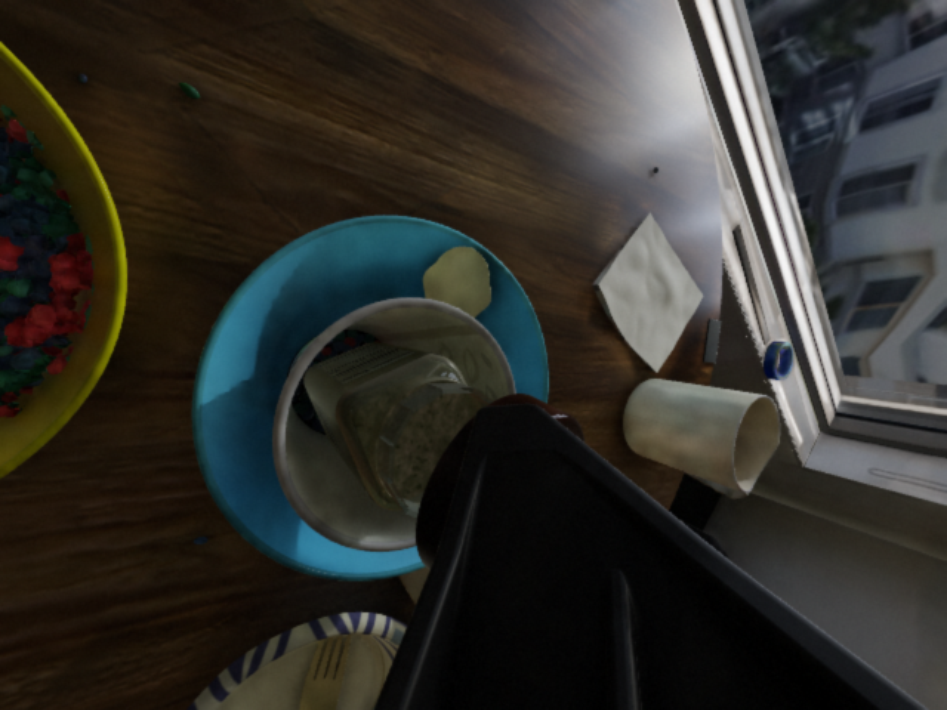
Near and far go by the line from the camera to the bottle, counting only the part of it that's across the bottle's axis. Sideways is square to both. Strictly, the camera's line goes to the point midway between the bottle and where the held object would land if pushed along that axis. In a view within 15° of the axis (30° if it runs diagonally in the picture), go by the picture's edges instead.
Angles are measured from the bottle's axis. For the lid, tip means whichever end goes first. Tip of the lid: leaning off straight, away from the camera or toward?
Toward
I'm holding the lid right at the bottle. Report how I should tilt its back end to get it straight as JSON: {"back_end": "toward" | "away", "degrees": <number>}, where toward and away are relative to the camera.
{"back_end": "toward", "degrees": 20}
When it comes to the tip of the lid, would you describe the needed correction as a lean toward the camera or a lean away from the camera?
Away
